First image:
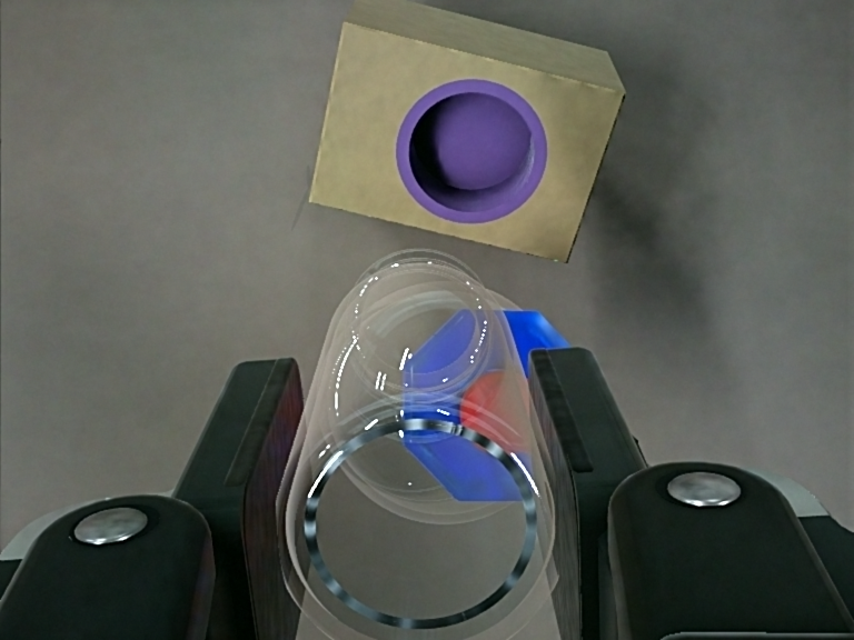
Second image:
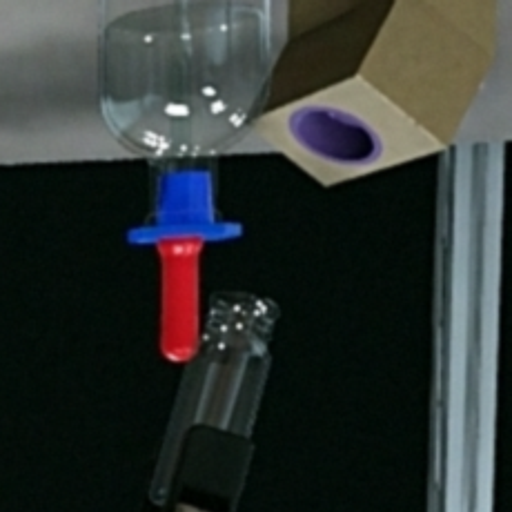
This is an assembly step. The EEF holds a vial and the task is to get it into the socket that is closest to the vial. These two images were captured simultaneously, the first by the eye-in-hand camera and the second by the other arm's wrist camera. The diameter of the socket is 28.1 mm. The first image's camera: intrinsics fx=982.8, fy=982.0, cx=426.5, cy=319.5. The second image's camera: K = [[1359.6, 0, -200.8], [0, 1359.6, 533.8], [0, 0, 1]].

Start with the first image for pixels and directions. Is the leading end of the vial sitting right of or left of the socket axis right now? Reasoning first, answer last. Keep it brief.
Leading end at (419, 318), socket at (471, 154)
Gap along the axis ≈ 72.6 mm
Pushed straight in, it lands at (436, 162)
Its miss has a component of 34.5 px left
Scale that way ≈ 4.46 px/mm
Offset = 34.5 / 4.46 = 7.7 mm
Answer: left

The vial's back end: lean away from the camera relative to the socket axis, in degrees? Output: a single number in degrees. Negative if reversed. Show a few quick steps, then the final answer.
Leading end at (419, 318)
50 mm back along its center line: (420, 440)
If it were straight, that would be at (396, 526)
The difference has a component of 79.9 px towards the camera
At about 6.95 px/mm, that's 79.9 / 6.95 = 11.5 mm
Its back end leans asin(11.5 / 50) = 13° that way, so its leading end points away from the camera
Answer: -13

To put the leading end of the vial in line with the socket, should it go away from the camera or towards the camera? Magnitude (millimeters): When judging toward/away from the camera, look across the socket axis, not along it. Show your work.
The first image: leading end at (419, 318), socket at (471, 154)
The second image: leading end at (245, 302), socket at (334, 136)
Let g be the gap along the axis, d the offset away from the first image's camera, and s the offset to the right in the first image
s ≈ -7.7 mm
In the first image it looks 26.1 mm out along the axis: 0.33 g + 0.94 d + 0.05 s = 26.1
In the second image it looks 59.1 mm out along the axis: 0.87 g - 0.14 d + 0.47 s = 59.1
Solving: g = 72.5 mm, d = 2.7 mm
Answer: towards, 2.7 mm

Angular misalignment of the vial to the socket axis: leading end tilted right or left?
left
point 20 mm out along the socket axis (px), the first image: (470, 186)
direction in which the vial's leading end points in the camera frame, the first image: [-0.01, -0.27, 0.96]
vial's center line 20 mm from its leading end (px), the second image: (229, 357)
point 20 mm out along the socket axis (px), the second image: (309, 183)
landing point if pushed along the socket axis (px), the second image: (340, 125)

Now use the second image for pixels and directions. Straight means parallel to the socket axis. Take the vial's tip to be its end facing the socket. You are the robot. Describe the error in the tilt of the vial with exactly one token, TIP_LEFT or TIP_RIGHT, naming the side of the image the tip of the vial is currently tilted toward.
TIP_LEFT
